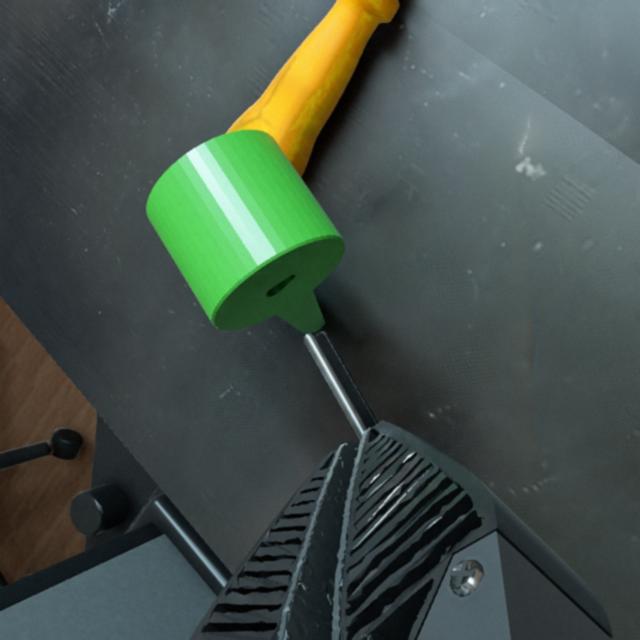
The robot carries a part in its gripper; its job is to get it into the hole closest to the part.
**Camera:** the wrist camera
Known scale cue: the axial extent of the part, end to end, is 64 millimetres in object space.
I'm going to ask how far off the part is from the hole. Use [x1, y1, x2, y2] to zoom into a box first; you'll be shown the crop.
[170, 190, 470, 490]
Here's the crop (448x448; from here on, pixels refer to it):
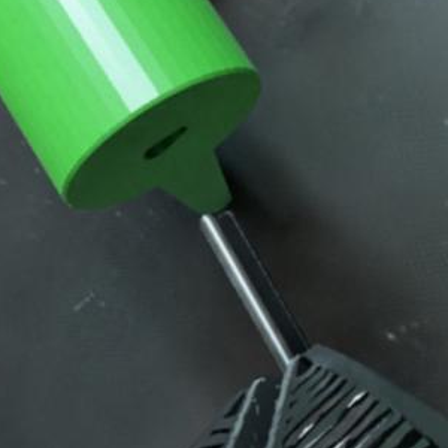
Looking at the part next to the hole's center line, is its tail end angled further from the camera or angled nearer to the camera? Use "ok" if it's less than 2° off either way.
ok
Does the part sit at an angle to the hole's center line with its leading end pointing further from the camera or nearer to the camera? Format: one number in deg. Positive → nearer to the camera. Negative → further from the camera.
0
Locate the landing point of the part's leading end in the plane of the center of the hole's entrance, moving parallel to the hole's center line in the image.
x=156, y=126
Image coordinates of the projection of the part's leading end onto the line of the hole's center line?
x=218, y=225
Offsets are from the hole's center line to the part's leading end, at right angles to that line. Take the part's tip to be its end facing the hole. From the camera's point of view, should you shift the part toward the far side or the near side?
The far side
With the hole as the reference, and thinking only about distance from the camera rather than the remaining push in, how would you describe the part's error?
Closer to the camera than the target
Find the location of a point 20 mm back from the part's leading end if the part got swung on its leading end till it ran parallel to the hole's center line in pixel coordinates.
x=289, y=331
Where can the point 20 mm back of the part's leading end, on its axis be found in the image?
x=282, y=335
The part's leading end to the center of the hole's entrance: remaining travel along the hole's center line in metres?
0.015 m
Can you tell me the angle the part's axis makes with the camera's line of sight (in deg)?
77°
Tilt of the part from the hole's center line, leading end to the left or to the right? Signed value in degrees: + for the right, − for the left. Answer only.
+3
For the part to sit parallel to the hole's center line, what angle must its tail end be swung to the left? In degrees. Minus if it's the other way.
-3
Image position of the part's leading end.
x=212, y=212
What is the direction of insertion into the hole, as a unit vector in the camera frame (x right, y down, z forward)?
[-0.53, -0.81, 0.24]
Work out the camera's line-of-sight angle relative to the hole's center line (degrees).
72°
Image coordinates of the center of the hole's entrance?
x=166, y=144
